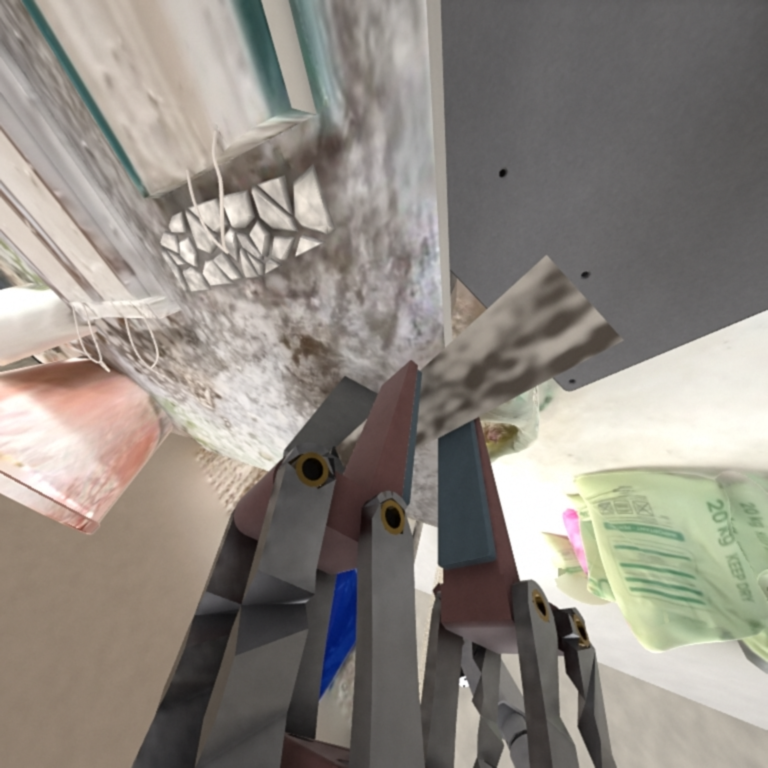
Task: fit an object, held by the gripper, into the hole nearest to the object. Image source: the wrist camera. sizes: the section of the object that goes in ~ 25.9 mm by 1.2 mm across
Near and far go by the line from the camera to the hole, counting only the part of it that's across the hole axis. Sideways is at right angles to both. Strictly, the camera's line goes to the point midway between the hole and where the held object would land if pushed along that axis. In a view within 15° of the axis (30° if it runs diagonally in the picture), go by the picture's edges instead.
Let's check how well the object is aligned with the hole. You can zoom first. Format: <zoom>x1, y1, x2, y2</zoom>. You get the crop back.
<zoom>220, 320, 450, 550</zoom>
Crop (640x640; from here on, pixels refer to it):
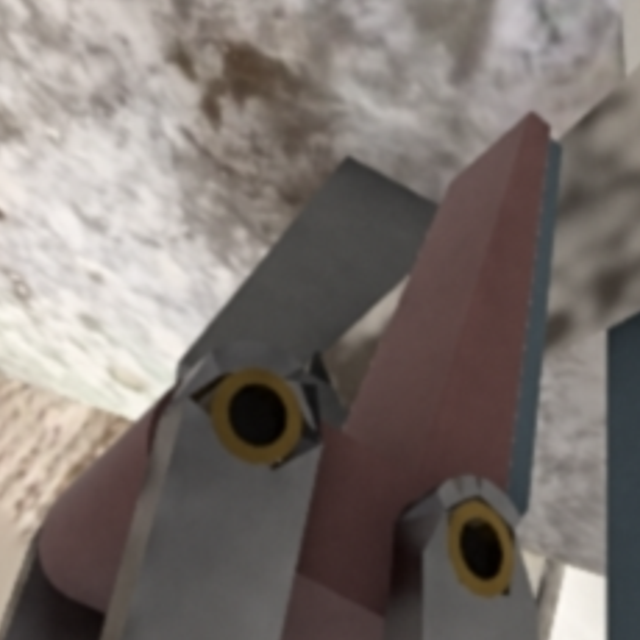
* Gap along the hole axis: 2.4 mm
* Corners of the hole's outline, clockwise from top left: (316, 350), (429, 413), (419, 435), (303, 370)
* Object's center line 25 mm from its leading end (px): (411, 359)
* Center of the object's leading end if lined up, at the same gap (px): (369, 387)
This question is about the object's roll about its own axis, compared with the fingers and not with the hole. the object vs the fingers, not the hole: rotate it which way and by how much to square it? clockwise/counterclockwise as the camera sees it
counterclockwise, 21.9°
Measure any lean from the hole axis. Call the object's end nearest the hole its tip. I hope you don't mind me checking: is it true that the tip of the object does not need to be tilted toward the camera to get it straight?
Yes
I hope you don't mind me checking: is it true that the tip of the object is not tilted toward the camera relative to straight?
No
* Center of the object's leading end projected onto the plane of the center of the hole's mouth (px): (342, 410)
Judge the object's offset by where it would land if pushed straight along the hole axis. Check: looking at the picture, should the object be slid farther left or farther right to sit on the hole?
Farther right
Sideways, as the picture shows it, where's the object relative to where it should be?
Too far left
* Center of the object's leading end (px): (344, 406)
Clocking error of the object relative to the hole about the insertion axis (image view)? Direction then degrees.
CW 13.9 deg
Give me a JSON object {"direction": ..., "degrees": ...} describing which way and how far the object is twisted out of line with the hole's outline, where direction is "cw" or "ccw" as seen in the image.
{"direction": "cw", "degrees": 13.9}
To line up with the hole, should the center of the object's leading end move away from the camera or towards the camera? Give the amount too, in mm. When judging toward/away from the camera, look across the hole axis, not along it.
6.8 mm away
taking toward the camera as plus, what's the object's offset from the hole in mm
+6.8 mm
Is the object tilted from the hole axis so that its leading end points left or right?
Left
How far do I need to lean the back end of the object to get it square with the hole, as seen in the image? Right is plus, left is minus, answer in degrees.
-18.0°
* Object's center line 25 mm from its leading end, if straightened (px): (371, 354)
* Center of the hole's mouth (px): (367, 392)
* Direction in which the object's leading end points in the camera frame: [-0.63, 0.56, 0.53]
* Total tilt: 20.7 degrees
